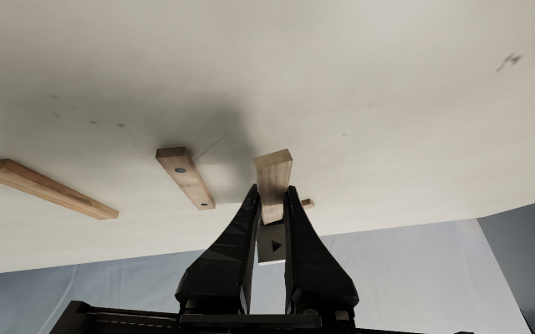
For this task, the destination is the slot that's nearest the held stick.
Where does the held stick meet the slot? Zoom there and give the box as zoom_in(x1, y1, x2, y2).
zoom_in(230, 160, 330, 260)
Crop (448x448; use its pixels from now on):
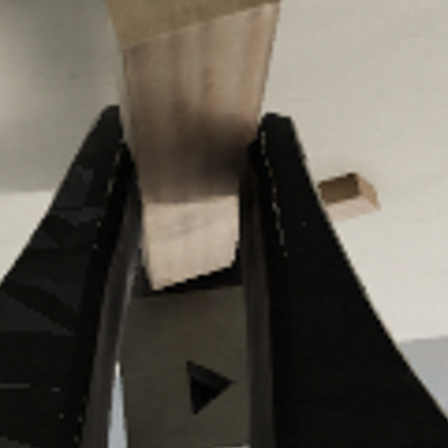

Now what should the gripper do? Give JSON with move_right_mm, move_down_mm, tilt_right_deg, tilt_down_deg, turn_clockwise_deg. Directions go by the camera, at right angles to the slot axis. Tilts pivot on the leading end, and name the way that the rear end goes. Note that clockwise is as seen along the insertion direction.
{"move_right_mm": 0.4, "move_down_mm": -0.1, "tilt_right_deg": 1, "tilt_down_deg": 0, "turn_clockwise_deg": 11}

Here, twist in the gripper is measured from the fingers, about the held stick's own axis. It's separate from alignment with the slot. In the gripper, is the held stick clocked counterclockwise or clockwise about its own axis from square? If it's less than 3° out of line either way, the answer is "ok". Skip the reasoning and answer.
counterclockwise
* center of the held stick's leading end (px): (187, 261)
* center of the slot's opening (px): (189, 262)
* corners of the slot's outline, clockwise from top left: (138, 243), (234, 232), (241, 280), (143, 292)
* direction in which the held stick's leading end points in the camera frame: [0.01, 0.47, 0.88]
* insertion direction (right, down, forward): [0.00, 0.48, 0.88]

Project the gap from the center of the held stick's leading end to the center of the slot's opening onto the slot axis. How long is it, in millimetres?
Unclear when looking along the axis: probably 0 to 10 mm. A side view would settle it.
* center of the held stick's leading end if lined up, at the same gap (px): (189, 261)
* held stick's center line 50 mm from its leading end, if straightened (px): (194, 181)
